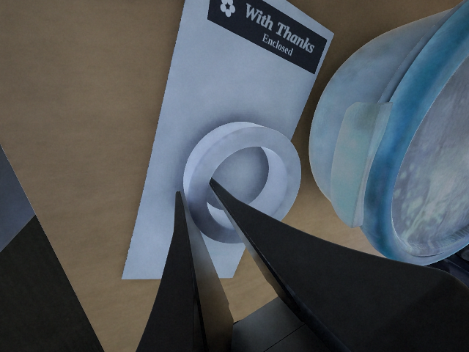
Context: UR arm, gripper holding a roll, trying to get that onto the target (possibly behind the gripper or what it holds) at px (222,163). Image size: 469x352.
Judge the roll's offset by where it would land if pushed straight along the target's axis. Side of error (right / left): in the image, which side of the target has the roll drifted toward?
Right
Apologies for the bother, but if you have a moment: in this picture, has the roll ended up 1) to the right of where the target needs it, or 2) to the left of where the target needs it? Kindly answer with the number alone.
1
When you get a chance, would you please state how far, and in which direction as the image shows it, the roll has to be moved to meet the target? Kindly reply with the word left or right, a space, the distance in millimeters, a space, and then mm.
left 7.3 mm
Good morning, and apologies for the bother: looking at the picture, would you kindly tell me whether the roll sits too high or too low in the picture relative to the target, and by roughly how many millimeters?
Too low, by 8.0 mm
